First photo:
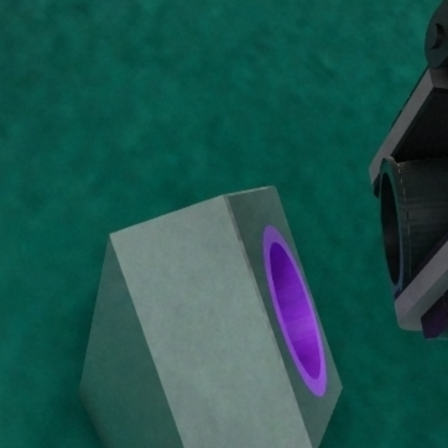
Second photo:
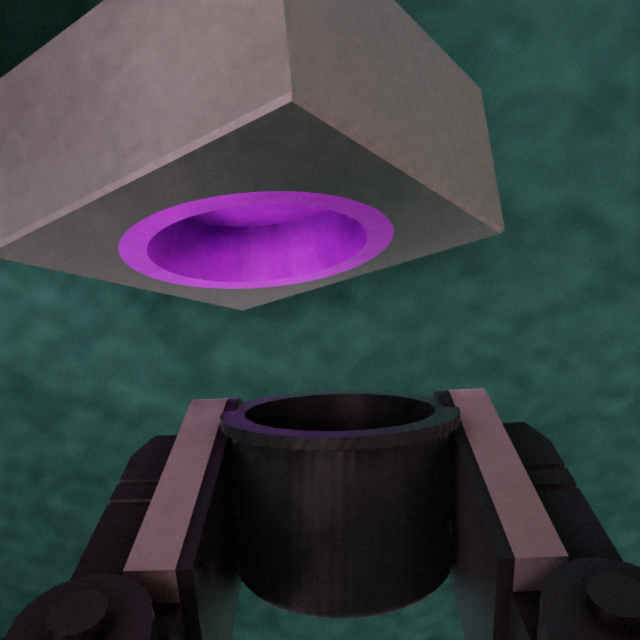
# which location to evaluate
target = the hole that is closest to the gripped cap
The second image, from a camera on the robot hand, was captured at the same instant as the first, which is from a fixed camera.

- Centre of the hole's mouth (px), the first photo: [296, 310]
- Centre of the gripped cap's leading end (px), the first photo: [390, 229]
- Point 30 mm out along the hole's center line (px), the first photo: [423, 270]
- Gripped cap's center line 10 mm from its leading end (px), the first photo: [434, 224]
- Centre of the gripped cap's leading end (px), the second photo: [339, 409]
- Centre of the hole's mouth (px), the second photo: [259, 248]
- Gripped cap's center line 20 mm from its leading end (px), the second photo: [343, 556]
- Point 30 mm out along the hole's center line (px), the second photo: [275, 451]
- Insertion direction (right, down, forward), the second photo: [-0.10, -0.97, 0.23]
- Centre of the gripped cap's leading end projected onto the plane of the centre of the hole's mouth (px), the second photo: [320, 229]
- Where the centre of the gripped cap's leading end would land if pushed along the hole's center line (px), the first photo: [281, 264]

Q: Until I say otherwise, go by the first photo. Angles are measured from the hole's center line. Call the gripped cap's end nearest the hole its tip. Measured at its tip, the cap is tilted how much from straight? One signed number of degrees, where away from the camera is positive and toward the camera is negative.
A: -13°

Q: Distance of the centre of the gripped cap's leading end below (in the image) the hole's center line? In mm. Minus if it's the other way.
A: -11

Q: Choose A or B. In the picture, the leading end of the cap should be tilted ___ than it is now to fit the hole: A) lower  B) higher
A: A

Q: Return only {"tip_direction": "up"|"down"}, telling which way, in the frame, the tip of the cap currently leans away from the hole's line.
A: {"tip_direction": "up"}
